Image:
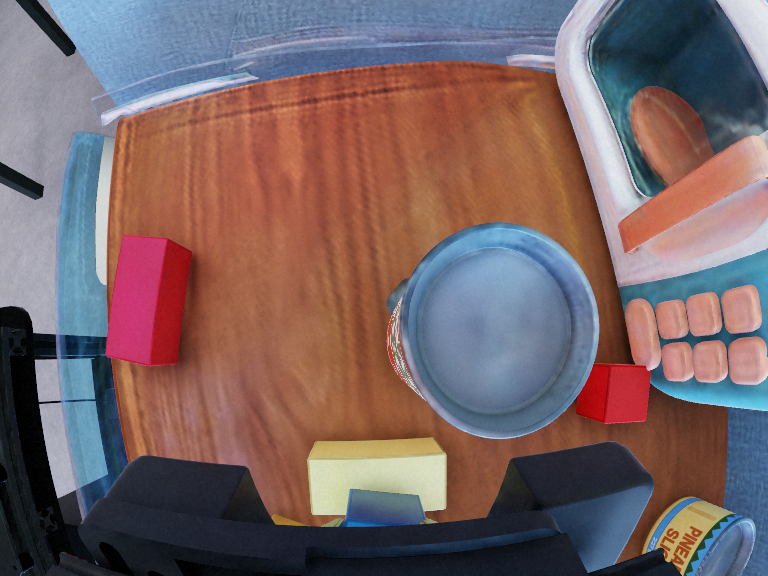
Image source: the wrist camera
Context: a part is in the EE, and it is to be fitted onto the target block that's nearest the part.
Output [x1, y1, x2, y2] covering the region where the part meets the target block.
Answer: [230, 346, 460, 576]
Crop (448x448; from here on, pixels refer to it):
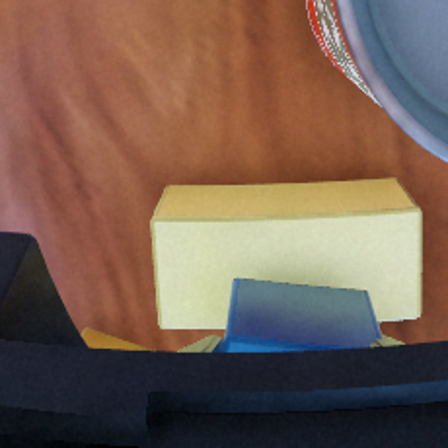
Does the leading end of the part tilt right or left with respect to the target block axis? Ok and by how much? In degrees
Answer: right, 1 degree
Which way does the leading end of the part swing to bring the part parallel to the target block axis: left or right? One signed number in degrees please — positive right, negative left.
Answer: -1
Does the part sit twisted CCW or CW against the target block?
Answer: It sits twisted 9° CW.
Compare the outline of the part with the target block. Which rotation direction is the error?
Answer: Clockwise
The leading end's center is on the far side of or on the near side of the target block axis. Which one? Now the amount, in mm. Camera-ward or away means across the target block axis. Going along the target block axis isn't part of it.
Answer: far side, 13 mm
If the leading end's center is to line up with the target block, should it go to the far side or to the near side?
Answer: near side
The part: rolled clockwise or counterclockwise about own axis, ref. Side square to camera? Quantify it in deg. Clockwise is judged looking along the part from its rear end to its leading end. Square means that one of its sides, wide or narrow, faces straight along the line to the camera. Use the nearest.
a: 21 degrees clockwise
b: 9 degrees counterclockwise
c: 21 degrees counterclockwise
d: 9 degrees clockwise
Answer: d
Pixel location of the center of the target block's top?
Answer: (288, 274)
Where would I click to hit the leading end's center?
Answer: (292, 341)
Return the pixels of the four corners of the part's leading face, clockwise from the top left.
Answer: (232, 274), (369, 288), (349, 401), (218, 388)
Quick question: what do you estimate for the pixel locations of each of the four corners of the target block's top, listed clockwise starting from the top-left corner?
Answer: (149, 216), (422, 206), (422, 319), (157, 330)
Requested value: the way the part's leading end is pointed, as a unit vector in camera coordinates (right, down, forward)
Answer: [-0.03, 0.09, 1.00]
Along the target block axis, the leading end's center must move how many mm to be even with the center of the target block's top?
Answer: 9 mm
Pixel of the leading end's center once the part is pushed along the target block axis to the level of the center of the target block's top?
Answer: (291, 325)
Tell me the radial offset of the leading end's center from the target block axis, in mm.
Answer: 13 mm
